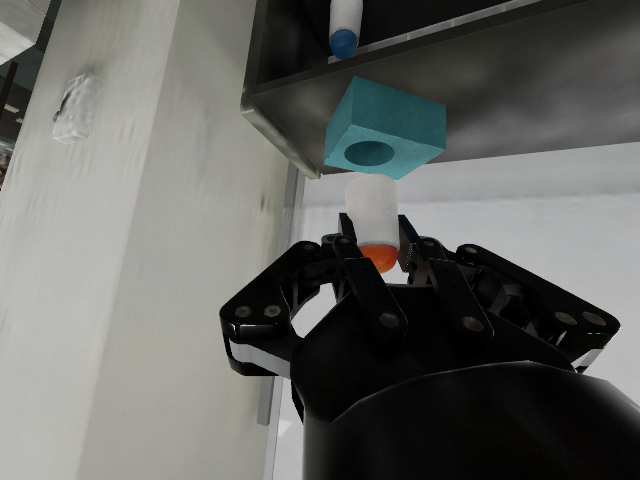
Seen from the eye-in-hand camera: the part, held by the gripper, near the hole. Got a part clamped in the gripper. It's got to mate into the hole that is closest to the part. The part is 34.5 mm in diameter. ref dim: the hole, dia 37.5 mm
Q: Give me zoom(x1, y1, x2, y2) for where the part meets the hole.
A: zoom(260, 90, 500, 330)
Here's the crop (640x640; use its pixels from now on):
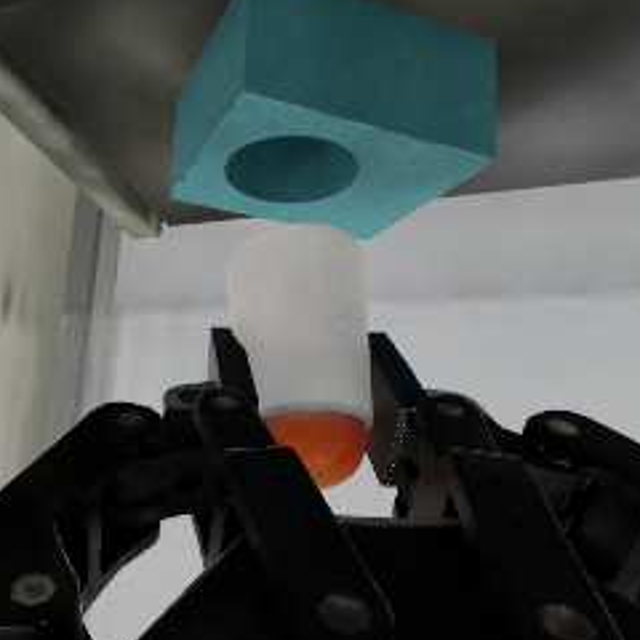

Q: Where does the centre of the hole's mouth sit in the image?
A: [290, 172]

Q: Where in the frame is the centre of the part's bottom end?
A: [293, 260]

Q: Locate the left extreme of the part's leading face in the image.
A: [226, 265]

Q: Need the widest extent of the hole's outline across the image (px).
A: 135

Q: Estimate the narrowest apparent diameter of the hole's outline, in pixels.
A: 67

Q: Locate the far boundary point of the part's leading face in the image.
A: [292, 294]

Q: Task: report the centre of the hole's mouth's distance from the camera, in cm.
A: 20.6 cm

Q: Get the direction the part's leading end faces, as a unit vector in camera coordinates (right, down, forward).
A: [0.02, -0.93, 0.36]

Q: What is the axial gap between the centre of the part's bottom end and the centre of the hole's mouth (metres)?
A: 0.0321

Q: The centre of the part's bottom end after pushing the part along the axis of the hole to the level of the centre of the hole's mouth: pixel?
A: [299, 145]

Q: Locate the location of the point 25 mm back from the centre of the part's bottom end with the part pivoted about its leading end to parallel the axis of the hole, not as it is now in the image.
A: [288, 356]

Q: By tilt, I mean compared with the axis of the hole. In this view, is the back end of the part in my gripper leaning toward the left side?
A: No

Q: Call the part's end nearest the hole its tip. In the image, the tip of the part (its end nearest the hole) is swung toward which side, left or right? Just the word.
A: left

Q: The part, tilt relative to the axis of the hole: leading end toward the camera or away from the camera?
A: away

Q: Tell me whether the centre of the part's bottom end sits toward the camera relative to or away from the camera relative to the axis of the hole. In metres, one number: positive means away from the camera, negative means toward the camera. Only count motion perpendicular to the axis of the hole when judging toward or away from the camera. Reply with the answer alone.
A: -0.0140

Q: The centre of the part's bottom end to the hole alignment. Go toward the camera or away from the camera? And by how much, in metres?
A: 0.0140 m away

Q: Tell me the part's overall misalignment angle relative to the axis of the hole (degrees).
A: 12
